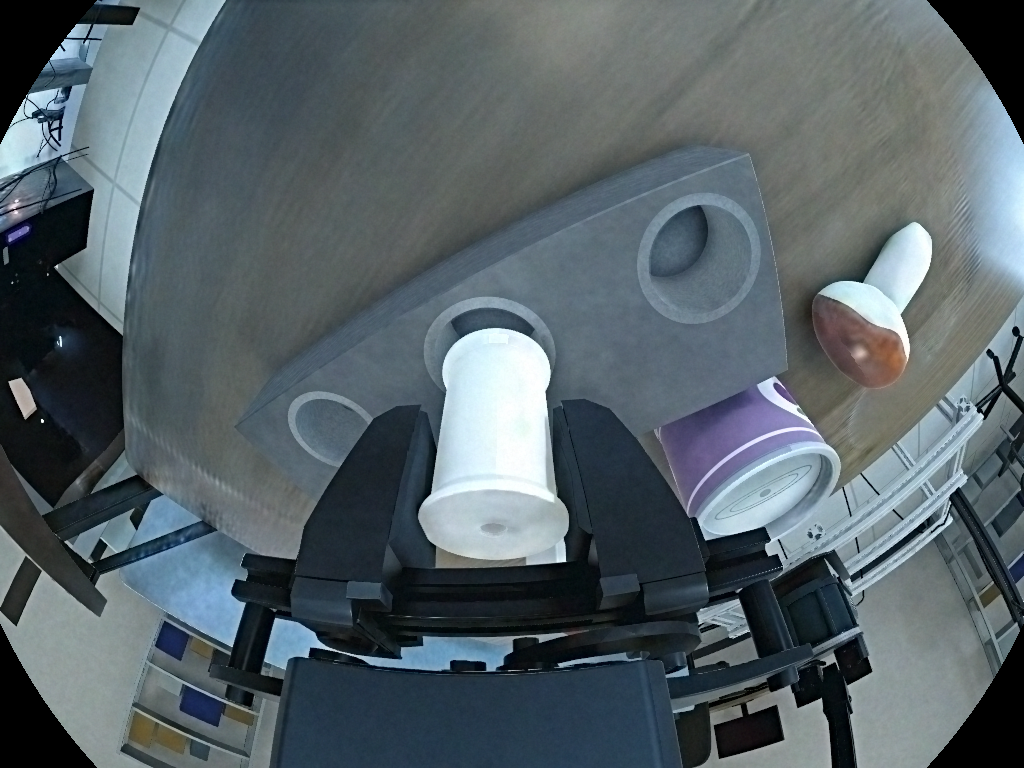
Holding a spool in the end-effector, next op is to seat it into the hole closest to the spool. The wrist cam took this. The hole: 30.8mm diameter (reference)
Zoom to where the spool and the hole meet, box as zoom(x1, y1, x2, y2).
zoom(330, 260, 710, 640)
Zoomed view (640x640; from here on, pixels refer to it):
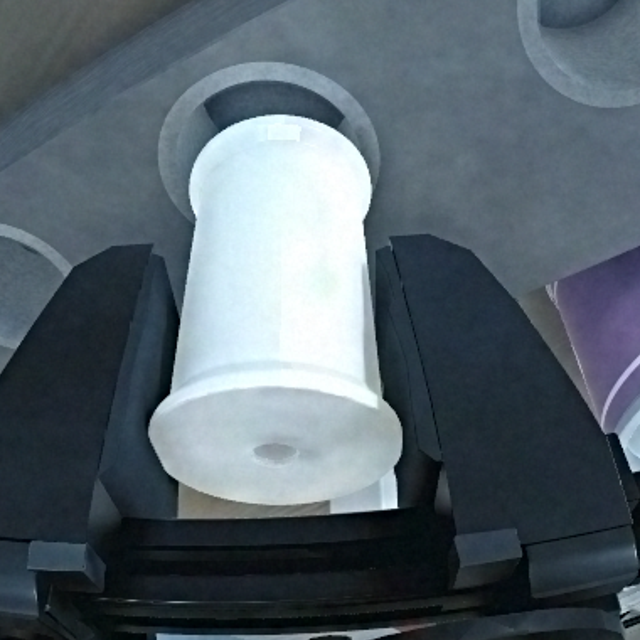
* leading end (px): (280,190)
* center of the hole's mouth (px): (268,164)
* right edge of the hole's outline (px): (360,173)
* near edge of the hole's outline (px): (274,80)
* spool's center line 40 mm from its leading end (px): (276,398)
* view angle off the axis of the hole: 32 degrees
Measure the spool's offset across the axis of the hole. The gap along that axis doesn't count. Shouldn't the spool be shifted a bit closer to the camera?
Yes
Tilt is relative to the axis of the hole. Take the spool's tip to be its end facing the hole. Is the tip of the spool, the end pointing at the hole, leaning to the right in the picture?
No
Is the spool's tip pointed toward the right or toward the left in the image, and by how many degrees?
Toward the left, 2°
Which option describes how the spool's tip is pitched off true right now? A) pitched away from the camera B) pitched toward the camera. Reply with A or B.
B
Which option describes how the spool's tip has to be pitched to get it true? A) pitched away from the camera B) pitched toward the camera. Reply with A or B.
A
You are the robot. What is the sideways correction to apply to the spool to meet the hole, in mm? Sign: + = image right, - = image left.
-2.4 mm
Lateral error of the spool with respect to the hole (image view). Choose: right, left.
Right
